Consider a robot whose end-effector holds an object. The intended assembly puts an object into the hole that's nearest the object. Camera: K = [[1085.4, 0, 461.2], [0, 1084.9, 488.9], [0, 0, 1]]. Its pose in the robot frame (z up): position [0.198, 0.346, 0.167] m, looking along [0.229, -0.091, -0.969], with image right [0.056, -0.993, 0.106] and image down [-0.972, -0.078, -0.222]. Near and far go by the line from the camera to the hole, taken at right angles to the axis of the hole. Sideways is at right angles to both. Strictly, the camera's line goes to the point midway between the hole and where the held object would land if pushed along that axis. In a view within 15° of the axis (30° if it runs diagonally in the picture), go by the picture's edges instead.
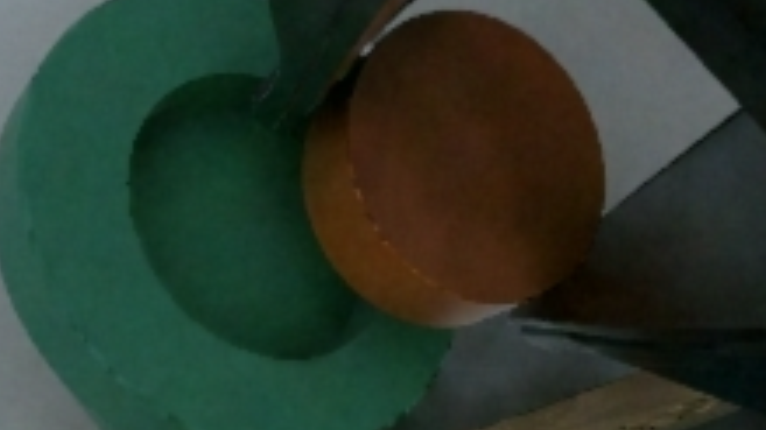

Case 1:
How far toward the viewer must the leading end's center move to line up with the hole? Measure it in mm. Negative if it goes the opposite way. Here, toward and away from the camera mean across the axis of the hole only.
17.2

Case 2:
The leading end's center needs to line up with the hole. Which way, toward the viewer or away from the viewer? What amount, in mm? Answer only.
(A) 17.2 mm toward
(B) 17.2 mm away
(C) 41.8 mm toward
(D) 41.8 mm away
A

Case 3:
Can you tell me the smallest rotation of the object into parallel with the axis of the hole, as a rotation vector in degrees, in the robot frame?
[9, 6, 4]

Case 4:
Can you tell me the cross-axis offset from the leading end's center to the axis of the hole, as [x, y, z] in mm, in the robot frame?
[-6.4, 15.5, 9.4]

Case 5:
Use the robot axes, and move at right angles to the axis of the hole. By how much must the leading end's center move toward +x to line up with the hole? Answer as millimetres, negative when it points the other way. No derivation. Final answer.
-6.4

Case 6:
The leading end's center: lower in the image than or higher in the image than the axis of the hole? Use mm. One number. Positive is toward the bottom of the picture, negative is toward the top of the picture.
8.8

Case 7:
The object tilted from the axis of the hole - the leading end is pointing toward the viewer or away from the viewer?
away
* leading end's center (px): (430, 193)
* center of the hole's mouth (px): (271, 215)
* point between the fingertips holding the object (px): (475, 141)
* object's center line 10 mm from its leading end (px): (465, 169)
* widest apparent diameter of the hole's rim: 308 px
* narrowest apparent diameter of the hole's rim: 240 px
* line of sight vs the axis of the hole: 36°
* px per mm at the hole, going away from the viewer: 6.3
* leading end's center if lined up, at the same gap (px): (306, 190)
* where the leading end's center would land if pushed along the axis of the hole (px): (392, 216)
